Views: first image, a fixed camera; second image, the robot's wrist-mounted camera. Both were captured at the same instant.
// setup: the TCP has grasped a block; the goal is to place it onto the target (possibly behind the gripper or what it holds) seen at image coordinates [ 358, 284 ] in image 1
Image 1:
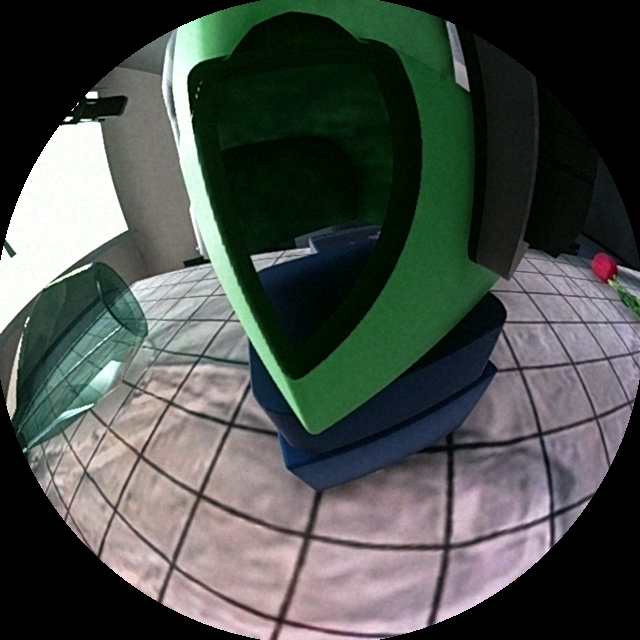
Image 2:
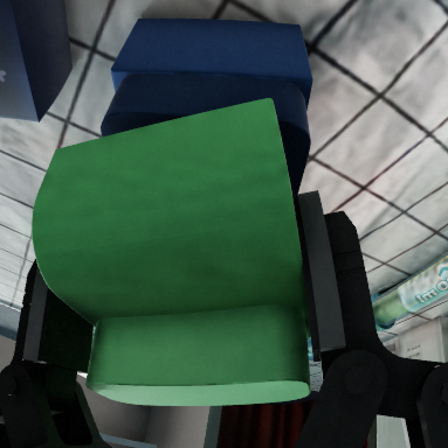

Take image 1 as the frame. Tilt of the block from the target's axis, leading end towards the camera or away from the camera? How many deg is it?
away, 4°
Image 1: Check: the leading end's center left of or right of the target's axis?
left
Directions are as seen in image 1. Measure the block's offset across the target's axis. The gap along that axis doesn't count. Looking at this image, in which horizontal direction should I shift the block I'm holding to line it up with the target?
To the right.
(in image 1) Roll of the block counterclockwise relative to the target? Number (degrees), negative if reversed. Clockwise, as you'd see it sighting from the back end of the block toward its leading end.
17
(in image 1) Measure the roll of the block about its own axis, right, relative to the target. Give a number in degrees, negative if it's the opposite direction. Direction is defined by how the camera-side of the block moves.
17
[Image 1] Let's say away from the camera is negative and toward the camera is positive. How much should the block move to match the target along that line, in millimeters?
+3.4 mm
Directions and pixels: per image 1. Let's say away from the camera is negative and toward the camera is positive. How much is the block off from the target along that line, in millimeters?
-3.4 mm
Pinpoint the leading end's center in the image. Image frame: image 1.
[349, 265]
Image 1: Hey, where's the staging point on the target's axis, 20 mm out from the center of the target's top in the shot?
[350, 207]
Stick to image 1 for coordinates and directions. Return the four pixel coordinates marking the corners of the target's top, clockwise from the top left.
[246, 272], [393, 235], [521, 313], [252, 429]
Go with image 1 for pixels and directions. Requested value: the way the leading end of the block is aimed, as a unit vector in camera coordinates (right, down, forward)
[0.10, 0.73, 0.67]
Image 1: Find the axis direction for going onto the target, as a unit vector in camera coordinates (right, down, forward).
[0.17, 0.78, 0.61]
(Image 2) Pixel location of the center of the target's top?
[203, 189]
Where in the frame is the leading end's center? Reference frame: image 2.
[190, 199]
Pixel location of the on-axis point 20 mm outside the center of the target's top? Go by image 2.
[195, 243]
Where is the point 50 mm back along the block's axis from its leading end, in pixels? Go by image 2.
[179, 356]
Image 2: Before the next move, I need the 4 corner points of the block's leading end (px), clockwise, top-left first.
[54, 148], [272, 95], [299, 238], [139, 261]
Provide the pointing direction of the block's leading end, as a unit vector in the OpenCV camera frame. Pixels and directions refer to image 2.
[0.08, -0.71, 0.70]
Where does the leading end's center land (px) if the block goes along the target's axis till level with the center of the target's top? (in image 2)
[191, 189]
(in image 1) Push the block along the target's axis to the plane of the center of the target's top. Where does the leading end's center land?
[351, 278]
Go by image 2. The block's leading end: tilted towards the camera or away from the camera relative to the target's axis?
away
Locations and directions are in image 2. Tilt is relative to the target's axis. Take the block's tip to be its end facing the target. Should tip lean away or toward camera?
toward
